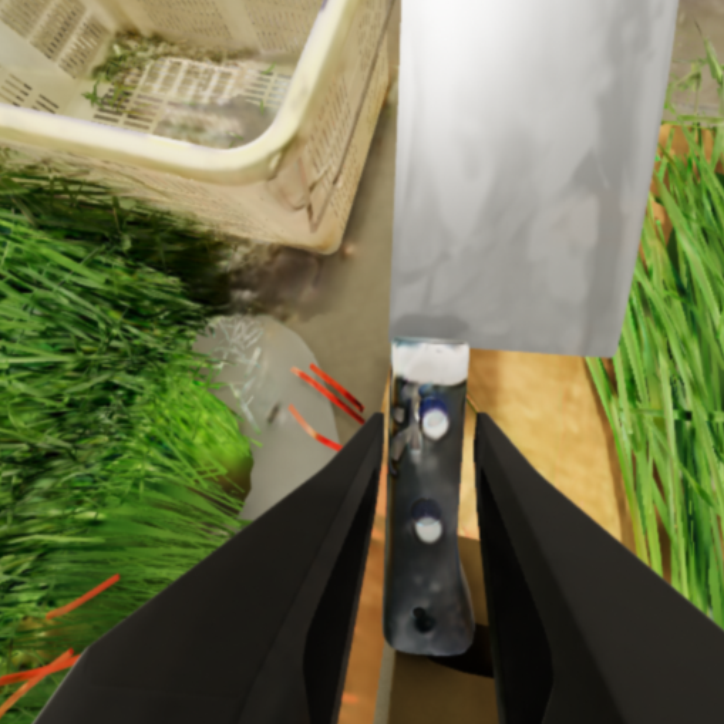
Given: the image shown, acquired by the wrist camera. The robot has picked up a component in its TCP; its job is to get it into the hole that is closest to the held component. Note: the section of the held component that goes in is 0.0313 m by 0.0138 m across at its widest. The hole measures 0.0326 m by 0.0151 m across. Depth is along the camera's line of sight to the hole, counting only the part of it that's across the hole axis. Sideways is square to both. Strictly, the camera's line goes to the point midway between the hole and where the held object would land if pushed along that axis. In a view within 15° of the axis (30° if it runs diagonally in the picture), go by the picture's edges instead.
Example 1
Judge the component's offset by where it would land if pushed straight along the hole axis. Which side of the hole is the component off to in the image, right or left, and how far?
Left, 15.9 mm
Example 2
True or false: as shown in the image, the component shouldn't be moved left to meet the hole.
True
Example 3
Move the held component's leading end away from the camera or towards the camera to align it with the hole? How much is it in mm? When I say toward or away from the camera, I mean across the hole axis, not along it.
Away, 7.8 mm
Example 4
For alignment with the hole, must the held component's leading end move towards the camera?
No
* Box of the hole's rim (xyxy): [422, 614, 520, 680]
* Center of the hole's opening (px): (470, 646)
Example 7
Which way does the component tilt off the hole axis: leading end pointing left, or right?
Right
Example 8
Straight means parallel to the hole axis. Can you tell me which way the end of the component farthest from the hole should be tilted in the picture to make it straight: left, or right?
Right
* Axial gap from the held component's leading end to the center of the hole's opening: 1.4 mm
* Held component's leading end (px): (420, 640)
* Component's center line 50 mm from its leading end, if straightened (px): (451, 508)
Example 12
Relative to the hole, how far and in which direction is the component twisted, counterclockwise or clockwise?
It's twisted 2° counterclockwise.
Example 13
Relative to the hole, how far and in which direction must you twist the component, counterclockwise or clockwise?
Twist it 2° clockwise.
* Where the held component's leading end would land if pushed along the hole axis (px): (419, 644)
